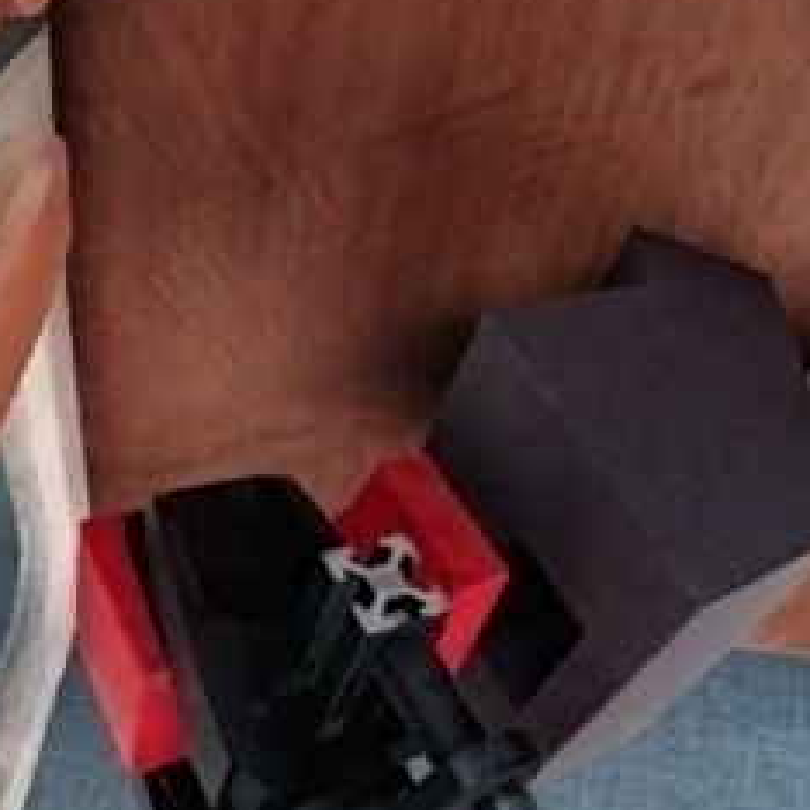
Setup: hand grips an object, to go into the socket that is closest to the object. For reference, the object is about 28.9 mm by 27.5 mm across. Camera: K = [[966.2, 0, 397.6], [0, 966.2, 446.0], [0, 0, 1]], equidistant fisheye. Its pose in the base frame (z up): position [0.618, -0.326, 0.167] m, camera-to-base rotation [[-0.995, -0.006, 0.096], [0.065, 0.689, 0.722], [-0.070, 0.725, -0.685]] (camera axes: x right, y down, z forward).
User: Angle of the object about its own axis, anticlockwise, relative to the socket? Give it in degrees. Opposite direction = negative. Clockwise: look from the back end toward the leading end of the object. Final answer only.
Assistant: 6
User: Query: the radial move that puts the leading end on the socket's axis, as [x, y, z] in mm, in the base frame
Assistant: [-3.2, 7.4, 8.0]
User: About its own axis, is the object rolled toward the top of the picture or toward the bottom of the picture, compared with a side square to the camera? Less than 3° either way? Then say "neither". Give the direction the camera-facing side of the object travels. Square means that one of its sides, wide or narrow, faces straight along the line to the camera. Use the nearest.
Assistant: up
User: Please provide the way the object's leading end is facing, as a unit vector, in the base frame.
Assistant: [-0.78, 0.32, -0.53]
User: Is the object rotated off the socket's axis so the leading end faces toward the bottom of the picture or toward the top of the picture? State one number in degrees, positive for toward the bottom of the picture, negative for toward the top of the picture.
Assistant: 3
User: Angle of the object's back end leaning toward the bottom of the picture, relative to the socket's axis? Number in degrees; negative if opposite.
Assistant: -3
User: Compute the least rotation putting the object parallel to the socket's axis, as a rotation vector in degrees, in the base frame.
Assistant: [-2, -1, 2]
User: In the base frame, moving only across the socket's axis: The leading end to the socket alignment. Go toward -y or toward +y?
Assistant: +y
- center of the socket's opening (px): [507, 610]
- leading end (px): [441, 566]
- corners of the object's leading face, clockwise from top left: [426, 451], [513, 572], [455, 675], [382, 560]
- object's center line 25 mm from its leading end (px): [312, 600]
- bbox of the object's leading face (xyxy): [382, 451, 513, 675]
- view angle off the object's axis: 57°
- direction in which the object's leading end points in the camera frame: [0.84, -0.16, 0.52]
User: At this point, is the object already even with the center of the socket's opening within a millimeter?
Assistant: no
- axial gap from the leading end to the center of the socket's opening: 10.6 mm
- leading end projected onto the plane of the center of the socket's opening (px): [489, 549]
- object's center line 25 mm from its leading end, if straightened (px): [313, 609]
